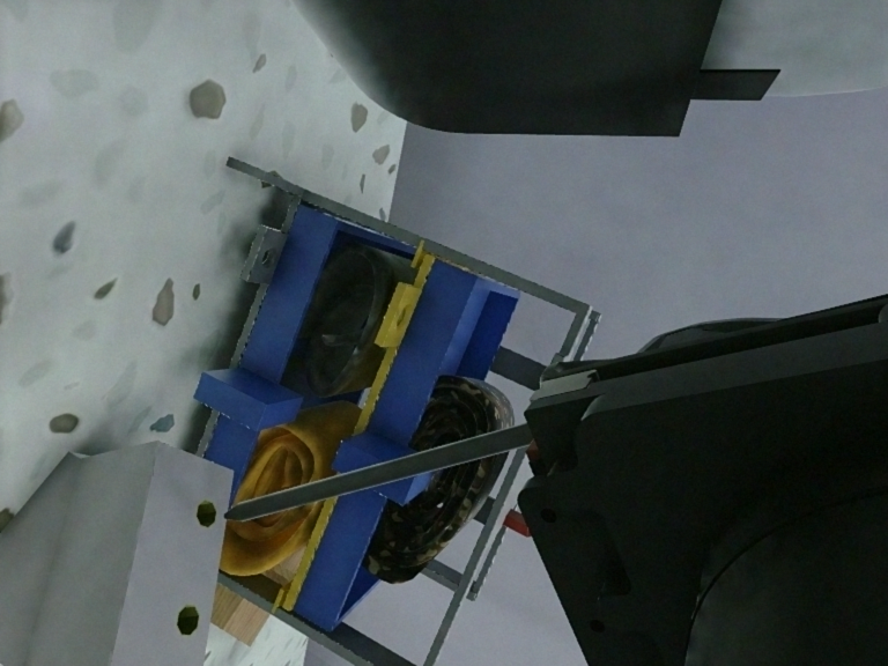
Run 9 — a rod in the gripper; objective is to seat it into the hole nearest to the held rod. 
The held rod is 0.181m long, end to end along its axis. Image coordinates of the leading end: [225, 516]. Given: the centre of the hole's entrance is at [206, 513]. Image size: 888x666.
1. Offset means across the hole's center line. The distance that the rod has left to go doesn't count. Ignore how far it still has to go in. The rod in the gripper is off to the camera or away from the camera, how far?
To the camera, 3.3 mm.

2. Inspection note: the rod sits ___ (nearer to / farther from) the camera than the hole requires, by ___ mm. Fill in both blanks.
Nearer to, 3.3 mm

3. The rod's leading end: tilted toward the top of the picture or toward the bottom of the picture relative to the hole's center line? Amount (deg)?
4.5° down

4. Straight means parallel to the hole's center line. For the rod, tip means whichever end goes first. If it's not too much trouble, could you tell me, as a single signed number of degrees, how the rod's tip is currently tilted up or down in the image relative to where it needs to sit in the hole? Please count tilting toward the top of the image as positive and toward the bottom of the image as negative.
-4.5°

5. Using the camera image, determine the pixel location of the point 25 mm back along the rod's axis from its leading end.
[280, 501]

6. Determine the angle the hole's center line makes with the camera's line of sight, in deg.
44.6

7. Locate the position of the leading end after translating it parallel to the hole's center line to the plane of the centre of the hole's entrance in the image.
[200, 520]

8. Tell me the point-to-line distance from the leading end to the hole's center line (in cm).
0.38
